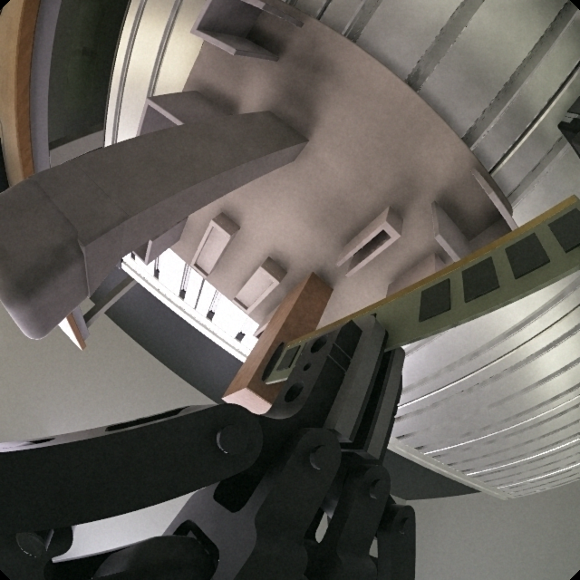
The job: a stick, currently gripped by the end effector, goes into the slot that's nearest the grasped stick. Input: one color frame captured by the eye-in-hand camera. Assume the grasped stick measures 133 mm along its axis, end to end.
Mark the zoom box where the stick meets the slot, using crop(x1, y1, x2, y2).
crop(180, 210, 430, 460)
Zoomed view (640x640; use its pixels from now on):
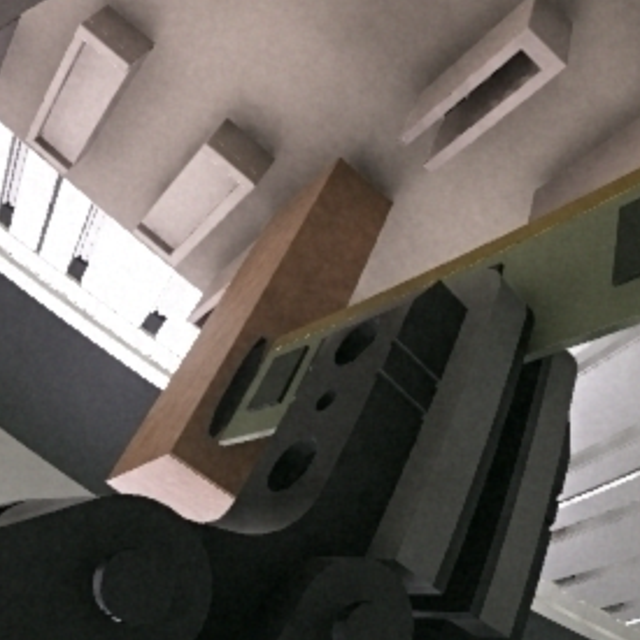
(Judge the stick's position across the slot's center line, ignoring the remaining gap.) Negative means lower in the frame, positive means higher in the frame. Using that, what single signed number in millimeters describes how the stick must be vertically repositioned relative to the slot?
+2.0 mm
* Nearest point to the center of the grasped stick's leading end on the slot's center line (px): (260, 373)
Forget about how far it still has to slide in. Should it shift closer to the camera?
No
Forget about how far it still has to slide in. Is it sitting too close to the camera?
Yes
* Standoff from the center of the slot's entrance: 8.3 mm
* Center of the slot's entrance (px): (239, 385)
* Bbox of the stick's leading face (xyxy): [218, 338, 281, 445]
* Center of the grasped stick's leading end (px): (251, 390)
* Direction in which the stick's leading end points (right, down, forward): [-0.57, 0.39, 0.72]
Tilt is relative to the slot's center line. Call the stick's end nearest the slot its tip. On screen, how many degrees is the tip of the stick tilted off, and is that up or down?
6°, up
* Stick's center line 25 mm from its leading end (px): (335, 360)
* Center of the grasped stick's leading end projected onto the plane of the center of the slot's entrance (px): (230, 401)
